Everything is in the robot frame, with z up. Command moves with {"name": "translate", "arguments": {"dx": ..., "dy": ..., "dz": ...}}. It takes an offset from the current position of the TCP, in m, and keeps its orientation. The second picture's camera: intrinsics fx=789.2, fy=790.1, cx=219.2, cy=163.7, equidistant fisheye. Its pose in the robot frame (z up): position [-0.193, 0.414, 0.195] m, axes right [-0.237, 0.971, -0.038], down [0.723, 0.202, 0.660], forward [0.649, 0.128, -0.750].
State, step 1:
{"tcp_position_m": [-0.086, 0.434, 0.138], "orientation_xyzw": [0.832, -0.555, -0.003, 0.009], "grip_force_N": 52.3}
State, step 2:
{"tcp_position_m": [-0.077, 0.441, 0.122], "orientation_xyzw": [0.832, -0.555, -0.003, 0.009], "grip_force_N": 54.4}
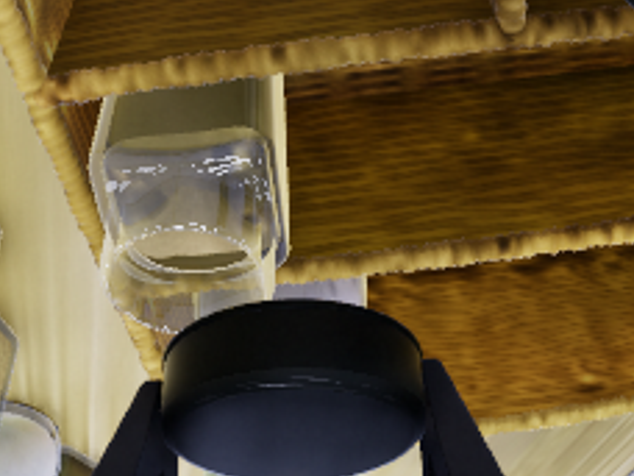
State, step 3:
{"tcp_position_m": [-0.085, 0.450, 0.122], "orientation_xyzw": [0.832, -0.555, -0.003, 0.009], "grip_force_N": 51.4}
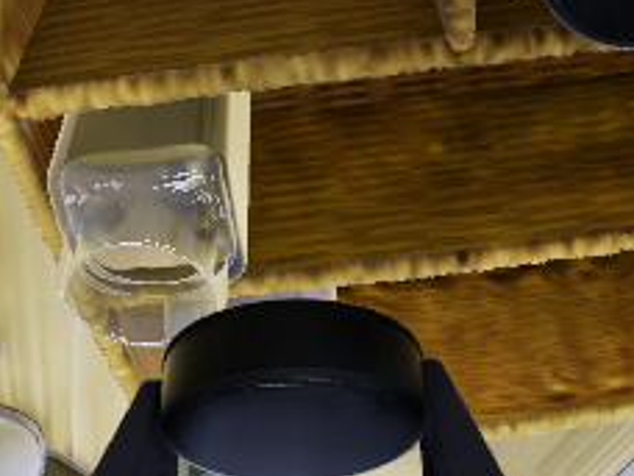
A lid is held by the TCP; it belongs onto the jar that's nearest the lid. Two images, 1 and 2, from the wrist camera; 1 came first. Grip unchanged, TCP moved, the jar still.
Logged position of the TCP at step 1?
[-0.086, 0.434, 0.138]

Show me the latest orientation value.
[0.832, -0.555, -0.003, 0.009]

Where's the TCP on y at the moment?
0.450 m
